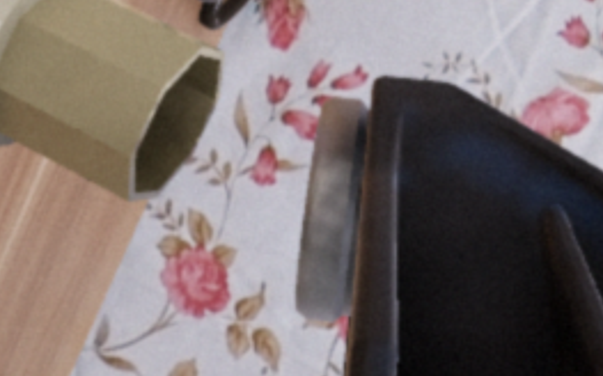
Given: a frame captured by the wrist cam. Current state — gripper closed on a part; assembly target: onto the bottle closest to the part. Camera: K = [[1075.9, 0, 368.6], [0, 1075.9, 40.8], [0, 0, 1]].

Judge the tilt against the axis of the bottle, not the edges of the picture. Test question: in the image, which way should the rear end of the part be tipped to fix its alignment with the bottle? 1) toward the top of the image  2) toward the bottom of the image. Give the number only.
2

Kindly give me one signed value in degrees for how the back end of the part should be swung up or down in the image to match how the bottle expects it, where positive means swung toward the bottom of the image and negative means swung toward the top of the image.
+20°

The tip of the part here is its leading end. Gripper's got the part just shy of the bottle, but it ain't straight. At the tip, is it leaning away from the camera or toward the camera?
Toward

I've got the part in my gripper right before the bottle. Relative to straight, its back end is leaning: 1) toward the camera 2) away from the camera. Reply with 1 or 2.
2

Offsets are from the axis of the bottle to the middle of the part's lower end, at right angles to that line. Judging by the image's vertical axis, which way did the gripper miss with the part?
Down

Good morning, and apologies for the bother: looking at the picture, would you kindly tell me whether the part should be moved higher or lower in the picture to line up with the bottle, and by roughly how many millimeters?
Higher, by 1.6 mm
